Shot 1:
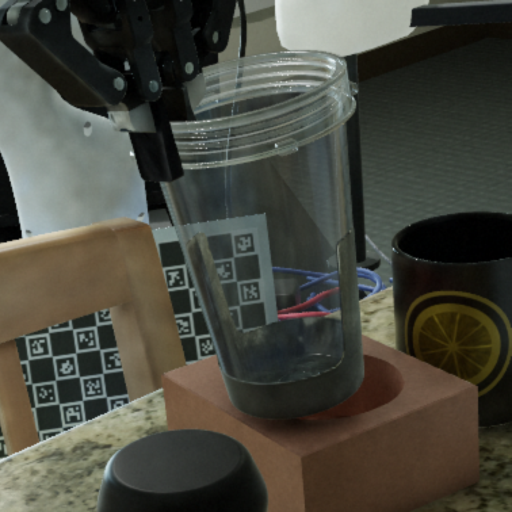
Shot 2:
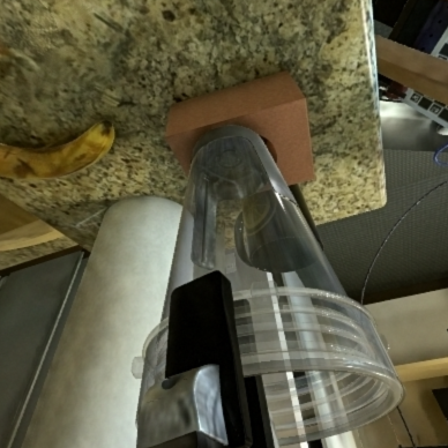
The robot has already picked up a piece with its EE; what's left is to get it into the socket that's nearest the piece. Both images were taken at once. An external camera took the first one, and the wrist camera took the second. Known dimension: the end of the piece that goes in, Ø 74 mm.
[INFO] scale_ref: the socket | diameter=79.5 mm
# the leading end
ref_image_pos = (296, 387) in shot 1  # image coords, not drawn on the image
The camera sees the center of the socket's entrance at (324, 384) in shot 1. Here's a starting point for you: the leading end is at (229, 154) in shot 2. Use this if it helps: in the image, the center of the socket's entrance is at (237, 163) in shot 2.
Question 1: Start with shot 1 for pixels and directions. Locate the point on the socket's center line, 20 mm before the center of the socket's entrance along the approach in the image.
(322, 349)

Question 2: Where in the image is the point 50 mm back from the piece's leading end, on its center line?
(279, 299)

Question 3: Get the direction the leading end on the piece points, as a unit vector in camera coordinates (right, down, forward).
[0.24, 0.86, 0.45]

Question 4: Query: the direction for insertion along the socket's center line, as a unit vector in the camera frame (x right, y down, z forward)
[0.14, 0.88, 0.45]

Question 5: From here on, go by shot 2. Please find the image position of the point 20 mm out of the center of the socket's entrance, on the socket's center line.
(240, 178)

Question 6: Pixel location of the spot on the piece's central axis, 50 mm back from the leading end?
(235, 195)

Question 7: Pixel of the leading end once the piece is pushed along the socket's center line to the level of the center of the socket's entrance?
(228, 150)

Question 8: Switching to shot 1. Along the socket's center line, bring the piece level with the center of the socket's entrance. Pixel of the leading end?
(297, 398)

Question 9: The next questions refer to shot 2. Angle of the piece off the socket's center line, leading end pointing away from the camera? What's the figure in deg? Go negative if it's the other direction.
6

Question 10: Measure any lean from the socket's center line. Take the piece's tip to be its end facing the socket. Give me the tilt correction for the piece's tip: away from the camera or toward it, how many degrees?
Toward the camera, 6°

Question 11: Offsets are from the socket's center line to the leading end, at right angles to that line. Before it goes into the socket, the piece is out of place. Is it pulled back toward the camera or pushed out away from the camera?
Pulled back

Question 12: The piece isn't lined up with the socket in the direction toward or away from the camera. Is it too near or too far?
Too near
